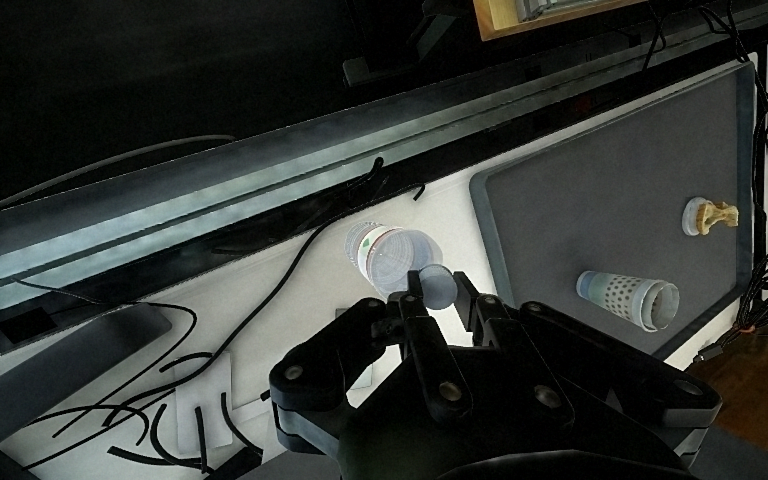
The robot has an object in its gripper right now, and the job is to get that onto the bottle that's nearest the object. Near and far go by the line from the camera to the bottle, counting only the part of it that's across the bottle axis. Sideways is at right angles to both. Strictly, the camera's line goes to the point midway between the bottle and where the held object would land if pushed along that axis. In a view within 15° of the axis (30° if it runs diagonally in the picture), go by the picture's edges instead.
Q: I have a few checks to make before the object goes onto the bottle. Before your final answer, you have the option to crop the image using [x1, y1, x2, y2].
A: [390, 230, 490, 330]
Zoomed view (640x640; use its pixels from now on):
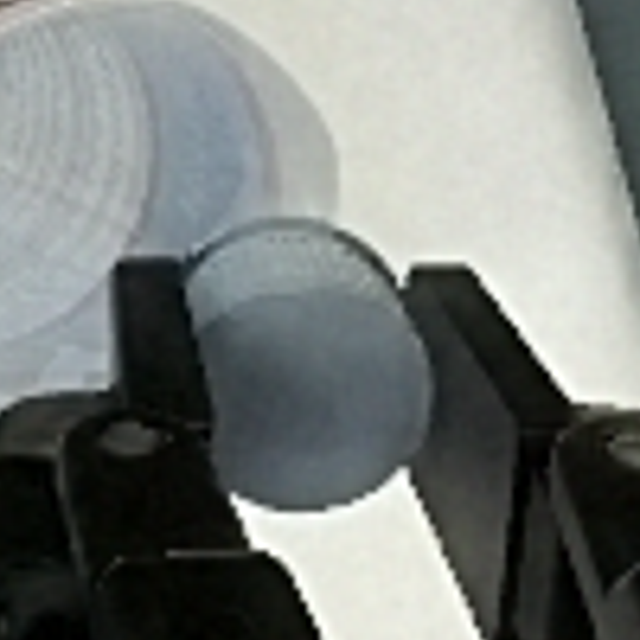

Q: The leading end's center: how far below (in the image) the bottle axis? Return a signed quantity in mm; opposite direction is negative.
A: -0.2

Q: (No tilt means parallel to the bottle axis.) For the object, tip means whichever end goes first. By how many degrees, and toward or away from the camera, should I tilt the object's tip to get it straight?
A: 15 degrees, toward the camera.

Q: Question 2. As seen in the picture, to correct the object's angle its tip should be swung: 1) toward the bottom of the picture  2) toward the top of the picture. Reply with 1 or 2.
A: 1
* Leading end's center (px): (279, 332)
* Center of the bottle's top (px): (240, 312)
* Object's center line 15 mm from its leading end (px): (302, 396)
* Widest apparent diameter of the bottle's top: 209 px
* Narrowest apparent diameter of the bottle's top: 178 px
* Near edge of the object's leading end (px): (177, 263)
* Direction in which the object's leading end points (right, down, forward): [0.04, -0.25, 0.97]
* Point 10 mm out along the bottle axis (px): (285, 337)
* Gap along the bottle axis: 8.4 mm
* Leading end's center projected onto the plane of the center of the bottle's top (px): (242, 311)
